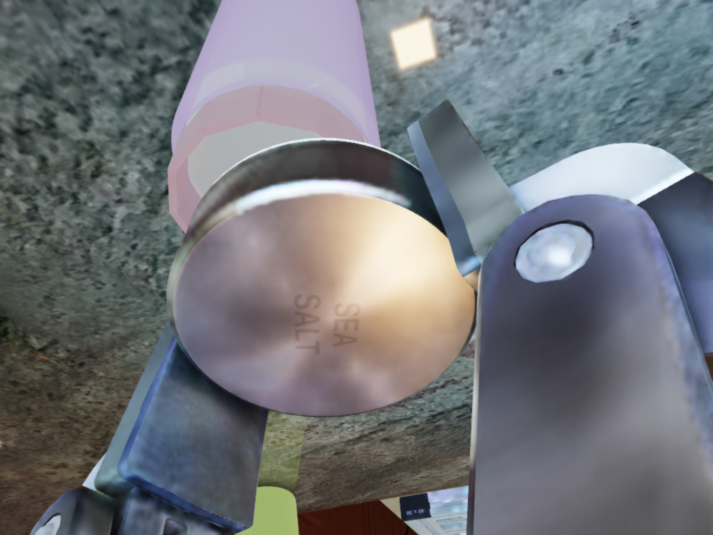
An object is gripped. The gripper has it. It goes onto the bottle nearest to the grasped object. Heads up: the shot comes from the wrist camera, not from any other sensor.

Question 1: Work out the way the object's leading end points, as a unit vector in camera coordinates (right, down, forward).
[-0.05, -0.59, 0.80]

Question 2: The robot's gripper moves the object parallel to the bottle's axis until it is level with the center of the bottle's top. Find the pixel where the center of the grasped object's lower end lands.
(326, 207)

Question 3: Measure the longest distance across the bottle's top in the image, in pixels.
209 px

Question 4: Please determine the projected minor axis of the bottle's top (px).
158 px

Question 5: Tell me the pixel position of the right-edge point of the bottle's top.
(375, 214)

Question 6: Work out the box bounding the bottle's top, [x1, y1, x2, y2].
[167, 115, 375, 275]

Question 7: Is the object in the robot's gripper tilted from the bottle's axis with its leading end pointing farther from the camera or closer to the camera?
Farther

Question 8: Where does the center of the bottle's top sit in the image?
(273, 207)

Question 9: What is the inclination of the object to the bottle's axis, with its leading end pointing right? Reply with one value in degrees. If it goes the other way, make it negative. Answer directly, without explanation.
+1

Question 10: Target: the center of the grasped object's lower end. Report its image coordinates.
(326, 266)
